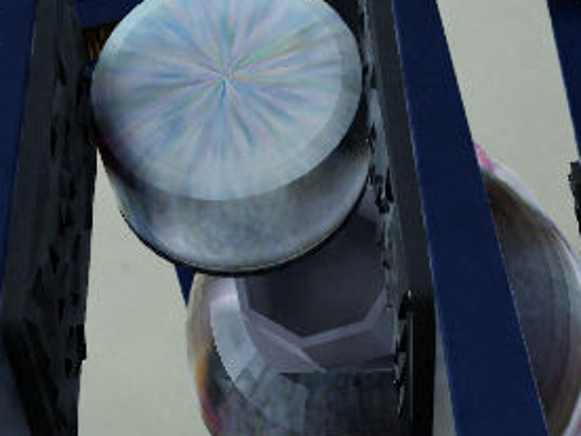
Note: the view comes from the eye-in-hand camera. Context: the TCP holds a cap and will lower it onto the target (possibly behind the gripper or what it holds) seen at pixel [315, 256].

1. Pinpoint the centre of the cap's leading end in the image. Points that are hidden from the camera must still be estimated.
x=240, y=158
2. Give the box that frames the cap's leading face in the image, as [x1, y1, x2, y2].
[111, 51, 370, 277]
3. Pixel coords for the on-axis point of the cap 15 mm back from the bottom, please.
x=226, y=92
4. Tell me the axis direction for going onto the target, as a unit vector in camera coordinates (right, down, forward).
[0.28, 0.37, 0.88]
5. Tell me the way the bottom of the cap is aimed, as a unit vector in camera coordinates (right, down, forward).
[0.10, 0.52, 0.85]
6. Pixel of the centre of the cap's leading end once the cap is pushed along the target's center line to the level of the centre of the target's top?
x=307, y=241
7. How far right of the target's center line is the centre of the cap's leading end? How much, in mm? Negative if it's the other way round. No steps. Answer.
-1.1
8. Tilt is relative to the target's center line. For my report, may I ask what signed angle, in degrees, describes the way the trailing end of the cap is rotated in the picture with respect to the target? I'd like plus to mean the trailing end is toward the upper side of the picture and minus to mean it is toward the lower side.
+9°
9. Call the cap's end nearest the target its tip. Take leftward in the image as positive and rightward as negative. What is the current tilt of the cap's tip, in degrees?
11°
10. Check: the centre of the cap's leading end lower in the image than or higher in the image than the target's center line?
higher
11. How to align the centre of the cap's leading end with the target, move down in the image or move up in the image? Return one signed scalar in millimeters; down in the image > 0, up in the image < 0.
+2.4
